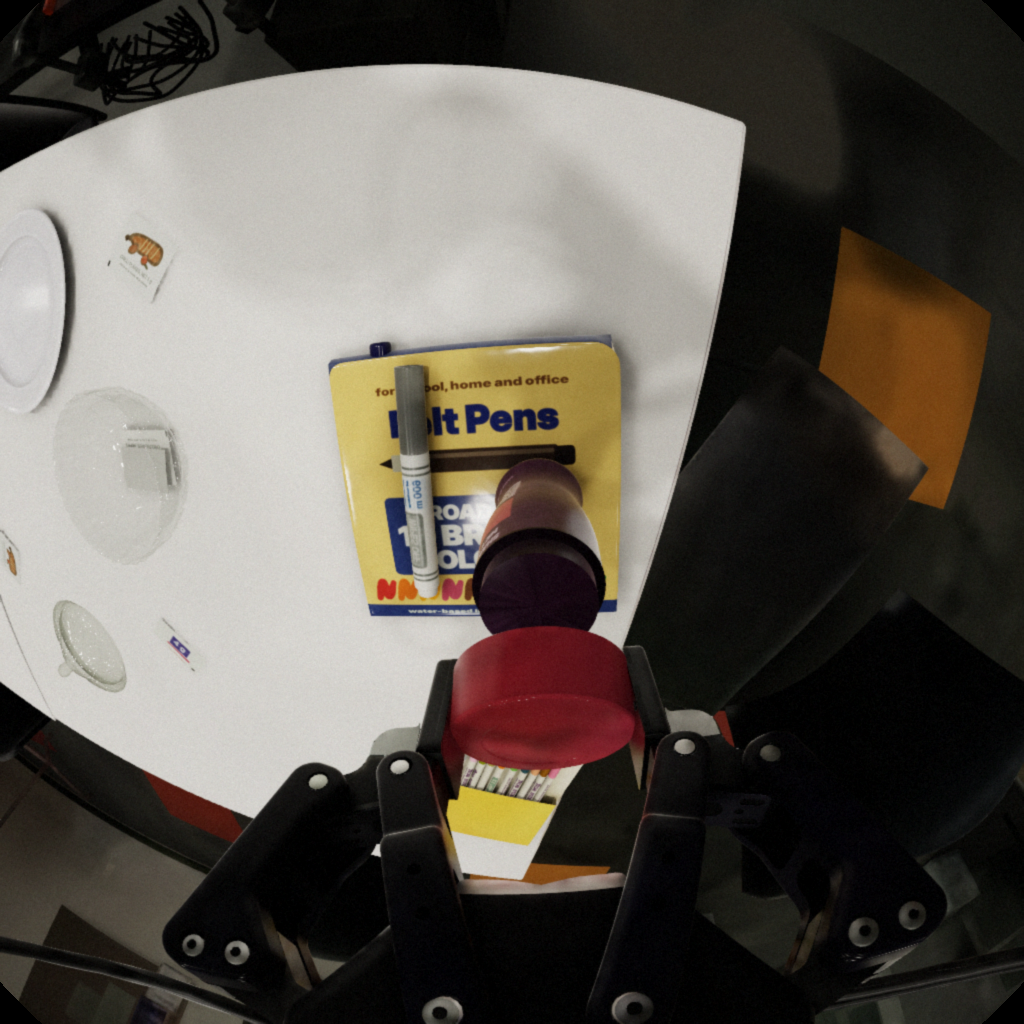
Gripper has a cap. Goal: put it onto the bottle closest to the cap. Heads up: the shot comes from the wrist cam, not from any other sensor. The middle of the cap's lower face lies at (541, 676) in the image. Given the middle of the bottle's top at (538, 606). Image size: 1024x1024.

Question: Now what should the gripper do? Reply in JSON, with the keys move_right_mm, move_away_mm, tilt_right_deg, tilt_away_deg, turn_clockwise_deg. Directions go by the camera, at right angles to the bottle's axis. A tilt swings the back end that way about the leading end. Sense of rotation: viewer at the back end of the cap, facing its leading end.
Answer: {"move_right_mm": -0.8, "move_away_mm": -0.2, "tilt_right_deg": -2, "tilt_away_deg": -18, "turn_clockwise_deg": 0}
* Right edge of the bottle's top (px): (599, 605)
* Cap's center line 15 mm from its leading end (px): (542, 723)
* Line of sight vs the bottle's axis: 33°
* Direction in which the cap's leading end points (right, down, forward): [0.00, -0.64, 0.77]
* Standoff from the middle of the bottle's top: 0.037 m
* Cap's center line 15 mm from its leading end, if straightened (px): (540, 714)
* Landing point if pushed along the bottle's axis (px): (541, 607)
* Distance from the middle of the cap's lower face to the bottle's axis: 0.001 m
